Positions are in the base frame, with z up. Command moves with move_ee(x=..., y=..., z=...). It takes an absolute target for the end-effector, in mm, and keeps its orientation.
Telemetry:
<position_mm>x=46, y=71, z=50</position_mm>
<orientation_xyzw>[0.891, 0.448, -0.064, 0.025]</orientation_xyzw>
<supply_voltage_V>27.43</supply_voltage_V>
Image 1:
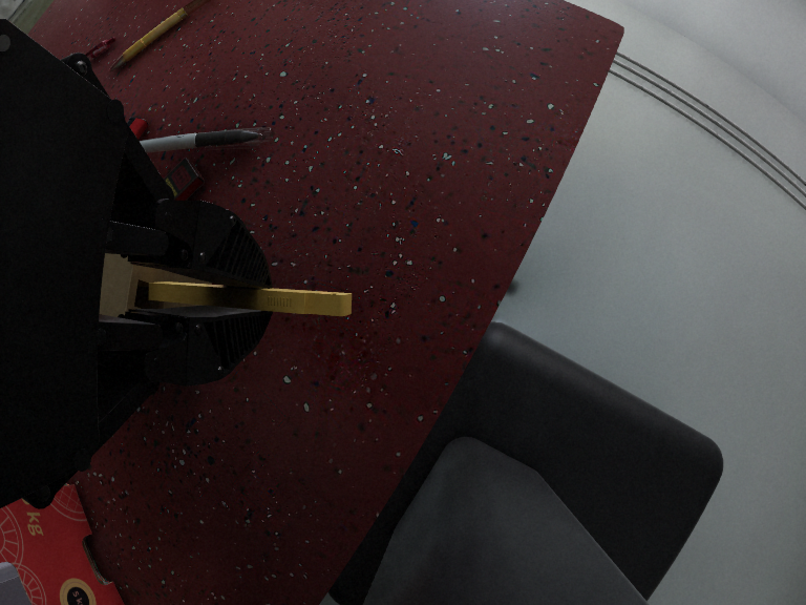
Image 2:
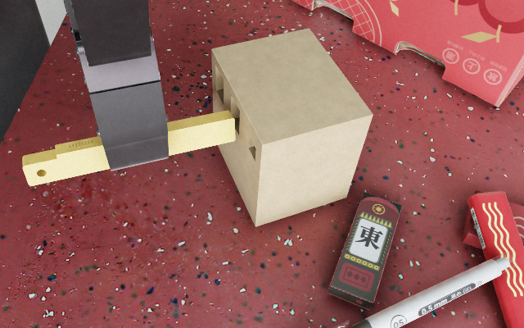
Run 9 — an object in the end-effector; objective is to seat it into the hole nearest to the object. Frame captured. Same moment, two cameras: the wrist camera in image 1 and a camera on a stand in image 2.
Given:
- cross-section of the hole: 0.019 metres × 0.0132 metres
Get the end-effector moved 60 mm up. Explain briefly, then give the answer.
Now at x=46, y=71, z=50
Move by x=0, y=0, z=60
x: 46 + 0 = 46
y: 71 + 0 = 71
z: 50 + 60 = 110
Answer: move_ee(x=46, y=71, z=110)
